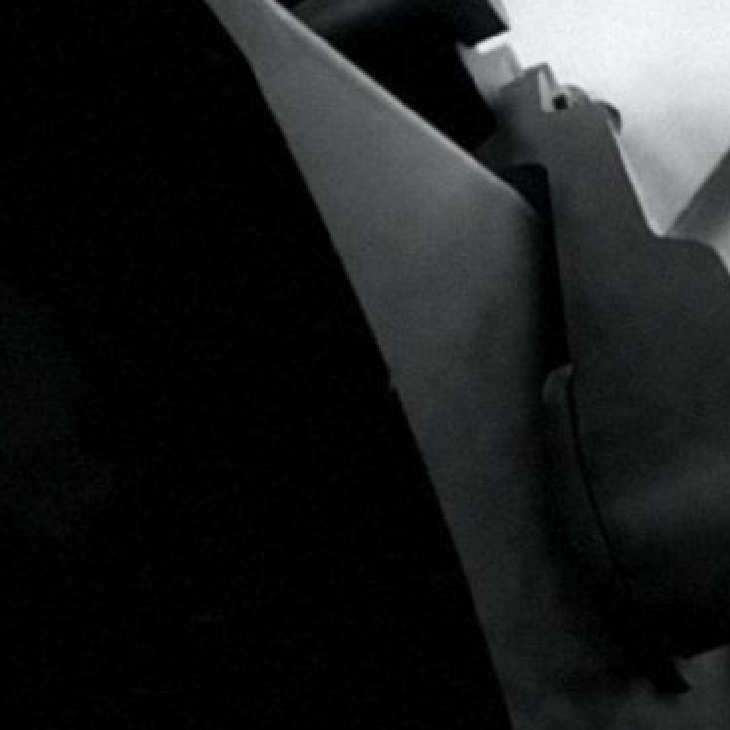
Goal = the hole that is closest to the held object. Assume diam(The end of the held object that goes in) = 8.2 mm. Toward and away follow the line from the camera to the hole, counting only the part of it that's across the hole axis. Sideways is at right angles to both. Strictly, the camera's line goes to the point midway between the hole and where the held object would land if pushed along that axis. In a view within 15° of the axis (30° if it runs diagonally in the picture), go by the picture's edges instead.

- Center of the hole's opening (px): (599, 123)
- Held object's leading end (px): (570, 103)
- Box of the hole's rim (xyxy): [578, 100, 621, 145]
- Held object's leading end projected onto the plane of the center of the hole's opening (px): (574, 100)
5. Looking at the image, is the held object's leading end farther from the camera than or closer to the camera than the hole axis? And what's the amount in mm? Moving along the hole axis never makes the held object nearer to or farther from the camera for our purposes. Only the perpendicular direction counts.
Farther, 2 mm
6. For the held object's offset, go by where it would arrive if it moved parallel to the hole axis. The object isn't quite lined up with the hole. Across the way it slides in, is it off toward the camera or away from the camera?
away
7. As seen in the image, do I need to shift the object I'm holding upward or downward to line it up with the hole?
downward
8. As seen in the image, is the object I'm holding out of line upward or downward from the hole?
upward
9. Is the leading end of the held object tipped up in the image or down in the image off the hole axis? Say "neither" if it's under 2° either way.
Up
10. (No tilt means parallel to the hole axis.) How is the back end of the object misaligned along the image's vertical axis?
Tilted down
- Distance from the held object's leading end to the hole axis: 6 mm
